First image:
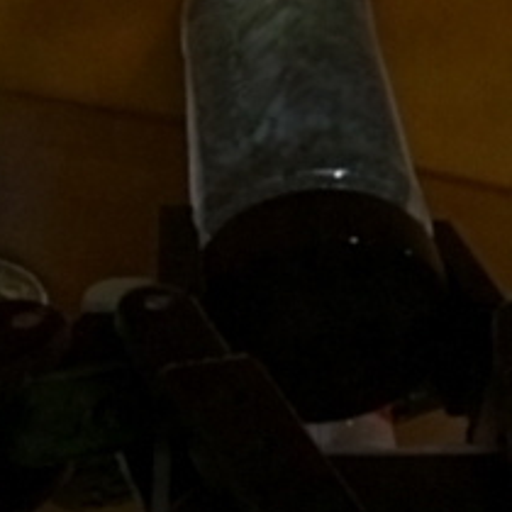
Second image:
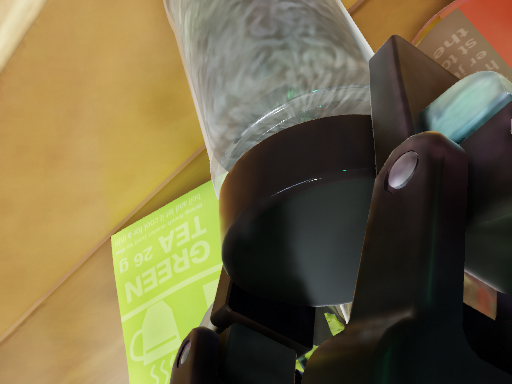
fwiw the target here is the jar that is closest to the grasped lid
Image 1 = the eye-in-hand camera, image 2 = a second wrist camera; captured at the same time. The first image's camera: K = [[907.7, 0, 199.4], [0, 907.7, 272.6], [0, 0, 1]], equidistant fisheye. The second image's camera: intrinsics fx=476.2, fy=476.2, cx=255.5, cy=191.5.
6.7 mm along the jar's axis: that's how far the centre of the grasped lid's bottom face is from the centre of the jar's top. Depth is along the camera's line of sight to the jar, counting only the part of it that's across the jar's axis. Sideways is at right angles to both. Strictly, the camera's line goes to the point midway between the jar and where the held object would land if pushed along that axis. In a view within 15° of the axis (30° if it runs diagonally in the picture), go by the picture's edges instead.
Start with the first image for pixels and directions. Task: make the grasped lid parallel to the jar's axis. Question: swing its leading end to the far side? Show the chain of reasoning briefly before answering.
If it were straight, the grasped lid would be seen about 55° from end-on
It's seen about 43° from end-on
Its tail end leans 55 - 43 = 12° to the near side, so its leading end points to the far side
Answer: No

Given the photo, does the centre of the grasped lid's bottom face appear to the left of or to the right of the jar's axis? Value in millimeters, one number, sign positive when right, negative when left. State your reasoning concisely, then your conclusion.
Leading end at [316, 289], jar at [313, 260]
Gap along the axis ≈ 6.7 mm
Pushed straight on, it lands at [311, 259]
Its miss has a component of 1.7 px left
Scale that way ≈ 5.54 px/mm
Offset = 1.7 / 5.54 = 0.3 mm
Answer: -0.3
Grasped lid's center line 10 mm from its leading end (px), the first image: [322, 330]
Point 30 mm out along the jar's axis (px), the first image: [333, 406]
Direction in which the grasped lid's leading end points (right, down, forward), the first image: [-0.01, -0.67, 0.75]
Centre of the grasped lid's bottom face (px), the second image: [330, 198]
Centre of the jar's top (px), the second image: [320, 172]
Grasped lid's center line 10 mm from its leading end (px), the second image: [339, 240]
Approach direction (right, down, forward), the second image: [-0.26, -0.79, 0.56]
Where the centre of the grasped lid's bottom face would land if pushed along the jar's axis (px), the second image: [319, 173]

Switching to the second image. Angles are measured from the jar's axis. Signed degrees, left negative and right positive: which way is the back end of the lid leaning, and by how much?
-8°

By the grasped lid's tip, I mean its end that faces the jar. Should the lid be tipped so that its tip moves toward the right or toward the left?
Its tip should move toward the left.
